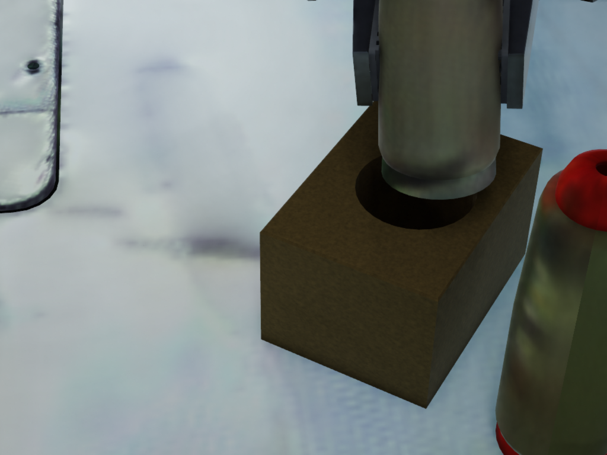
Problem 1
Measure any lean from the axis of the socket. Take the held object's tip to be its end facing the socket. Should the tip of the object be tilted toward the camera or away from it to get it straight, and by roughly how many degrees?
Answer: Away from the camera, 9°
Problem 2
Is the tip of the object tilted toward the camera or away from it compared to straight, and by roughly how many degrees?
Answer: Toward the camera, 9°
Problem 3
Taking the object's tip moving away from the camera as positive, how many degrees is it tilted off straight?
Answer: -9°
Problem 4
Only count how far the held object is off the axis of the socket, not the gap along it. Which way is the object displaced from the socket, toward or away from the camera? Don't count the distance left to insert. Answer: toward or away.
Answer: toward
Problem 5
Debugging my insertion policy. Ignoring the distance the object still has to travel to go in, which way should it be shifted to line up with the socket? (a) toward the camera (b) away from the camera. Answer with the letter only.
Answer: b
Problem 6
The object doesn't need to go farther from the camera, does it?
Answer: Yes, it does.
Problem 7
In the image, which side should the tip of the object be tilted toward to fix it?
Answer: Left
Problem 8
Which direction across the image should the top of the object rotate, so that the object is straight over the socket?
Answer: Right
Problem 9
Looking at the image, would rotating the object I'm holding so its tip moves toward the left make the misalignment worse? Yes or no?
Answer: No
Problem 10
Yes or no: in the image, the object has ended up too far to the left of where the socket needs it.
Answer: No
